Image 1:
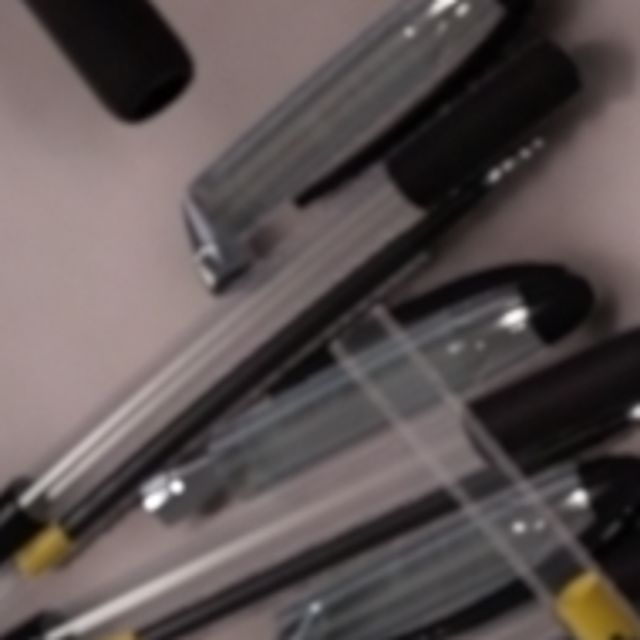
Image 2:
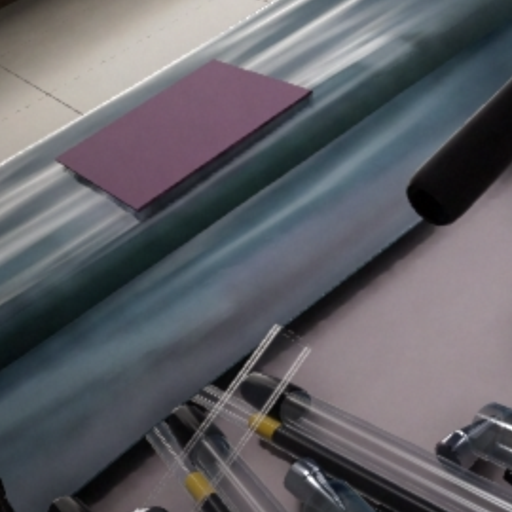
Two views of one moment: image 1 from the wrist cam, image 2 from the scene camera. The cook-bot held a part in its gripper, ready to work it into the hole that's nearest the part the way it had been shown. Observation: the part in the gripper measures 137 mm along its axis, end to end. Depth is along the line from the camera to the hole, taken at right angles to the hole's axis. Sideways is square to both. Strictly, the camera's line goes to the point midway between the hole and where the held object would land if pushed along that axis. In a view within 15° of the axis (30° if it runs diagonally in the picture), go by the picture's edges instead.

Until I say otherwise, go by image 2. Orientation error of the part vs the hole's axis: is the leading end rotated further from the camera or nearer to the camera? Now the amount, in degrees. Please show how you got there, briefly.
If it were straight, the part would be seen about 71° from end-on
It's seen about 81° from end-on
Its rear end leans 81 - 71 = 10° further from the camera, so its leading end points nearer to the camera
Answer: 10° nearer
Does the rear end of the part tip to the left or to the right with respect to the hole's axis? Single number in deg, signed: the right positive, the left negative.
7
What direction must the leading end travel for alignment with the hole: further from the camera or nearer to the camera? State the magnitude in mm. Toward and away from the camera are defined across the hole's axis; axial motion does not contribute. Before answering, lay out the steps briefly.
Image 2: leading end at [293, 337], hole at [428, 204]
Image 1: leading end at [355, 327], hole at [159, 95]
Let g be the gap along the axis, d the offset away from image 2's camera, and s the offset to the right in image 2
s ≈ -1.5 mm
In image 2 it looks 23.9 mm out along the axis: 0.87 g + 0.49 d = 23.9
In image 1 it looks 0.3 mm across the axis (right is positive): -0.54 d + 0.84 s = 0.3
Solving: g = 29.1 mm, d = -2.9 mm
Answer: 2.9 mm further
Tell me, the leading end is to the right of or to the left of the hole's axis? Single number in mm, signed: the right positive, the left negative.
-1.5
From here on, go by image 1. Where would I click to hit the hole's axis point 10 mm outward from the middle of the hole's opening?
[225, 175]
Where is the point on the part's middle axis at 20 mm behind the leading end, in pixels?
[499, 499]
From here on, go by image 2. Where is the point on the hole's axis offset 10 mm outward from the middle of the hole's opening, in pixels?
[386, 251]
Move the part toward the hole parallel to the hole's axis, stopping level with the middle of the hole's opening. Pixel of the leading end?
[426, 190]
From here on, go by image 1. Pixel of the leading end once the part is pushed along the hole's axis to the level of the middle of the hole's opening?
[154, 84]
